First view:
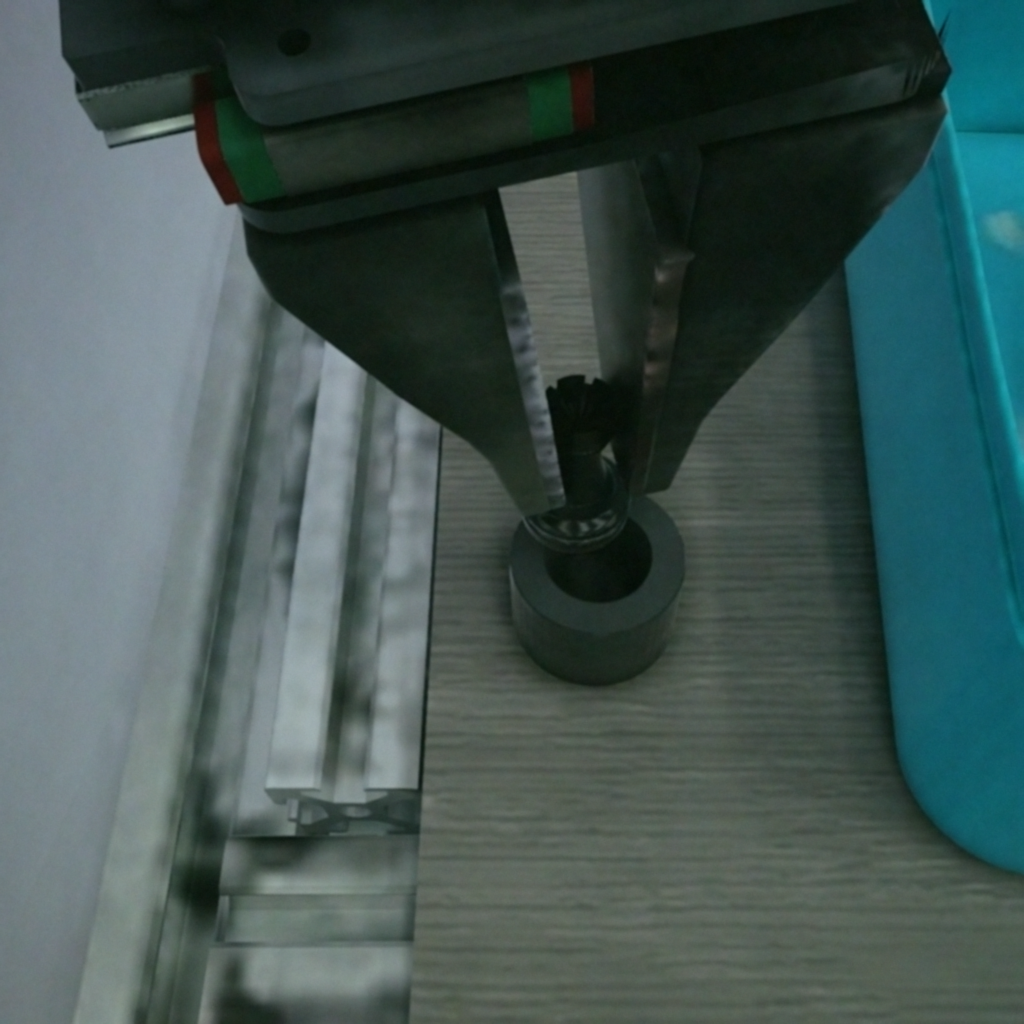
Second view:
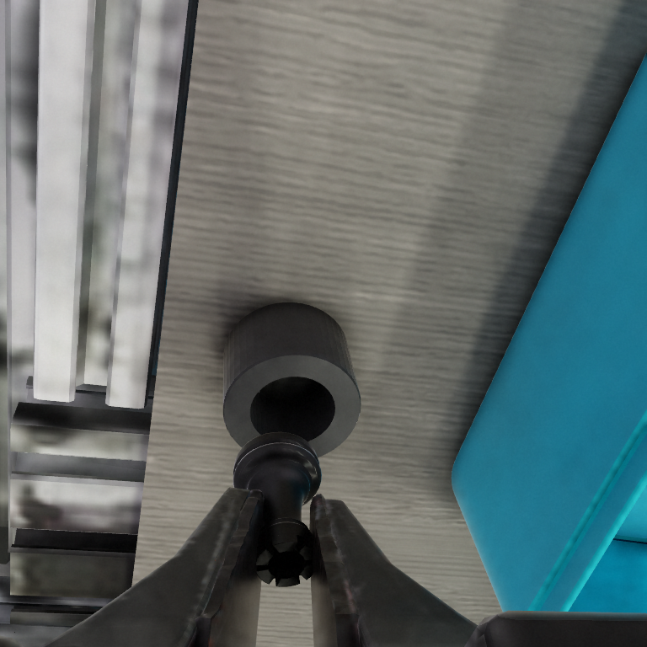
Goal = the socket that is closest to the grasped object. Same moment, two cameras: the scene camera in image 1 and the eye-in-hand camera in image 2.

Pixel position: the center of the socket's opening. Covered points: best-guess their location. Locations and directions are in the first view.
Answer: (597, 554)
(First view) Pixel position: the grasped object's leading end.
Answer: (574, 510)
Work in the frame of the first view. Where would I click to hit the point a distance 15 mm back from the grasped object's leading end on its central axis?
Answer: (577, 454)
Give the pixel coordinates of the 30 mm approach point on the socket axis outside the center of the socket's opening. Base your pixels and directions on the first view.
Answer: (605, 456)
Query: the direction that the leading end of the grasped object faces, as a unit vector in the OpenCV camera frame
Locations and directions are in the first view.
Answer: [0.02, 0.56, 0.83]
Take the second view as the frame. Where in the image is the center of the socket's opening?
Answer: (292, 411)
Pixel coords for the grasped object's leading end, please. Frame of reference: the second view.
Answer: (276, 464)
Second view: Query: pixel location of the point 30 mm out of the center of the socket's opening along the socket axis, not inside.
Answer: (304, 508)
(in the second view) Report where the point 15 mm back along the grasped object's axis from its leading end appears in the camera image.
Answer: (281, 515)
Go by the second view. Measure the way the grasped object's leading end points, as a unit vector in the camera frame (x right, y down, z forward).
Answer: [-0.12, -0.49, 0.86]
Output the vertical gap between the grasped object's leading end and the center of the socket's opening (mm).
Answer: 16.6
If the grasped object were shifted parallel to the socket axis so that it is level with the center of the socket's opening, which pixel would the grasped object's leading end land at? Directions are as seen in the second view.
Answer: (272, 413)
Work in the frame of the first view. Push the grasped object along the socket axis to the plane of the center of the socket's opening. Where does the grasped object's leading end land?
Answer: (572, 560)
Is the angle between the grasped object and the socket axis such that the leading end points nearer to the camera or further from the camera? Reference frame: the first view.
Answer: Nearer
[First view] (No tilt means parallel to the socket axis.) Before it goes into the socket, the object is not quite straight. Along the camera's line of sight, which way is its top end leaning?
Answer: Away from the camera
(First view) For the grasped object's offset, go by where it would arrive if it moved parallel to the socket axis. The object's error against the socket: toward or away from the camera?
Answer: Toward
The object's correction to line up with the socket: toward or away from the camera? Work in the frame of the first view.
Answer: Away
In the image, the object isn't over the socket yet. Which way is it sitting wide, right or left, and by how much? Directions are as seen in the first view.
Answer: Left, 4.4 mm
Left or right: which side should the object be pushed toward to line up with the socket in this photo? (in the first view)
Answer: right
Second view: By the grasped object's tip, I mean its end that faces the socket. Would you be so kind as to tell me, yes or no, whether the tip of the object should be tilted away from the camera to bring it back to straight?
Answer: No
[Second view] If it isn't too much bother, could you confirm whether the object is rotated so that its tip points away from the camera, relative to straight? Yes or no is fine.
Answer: Yes
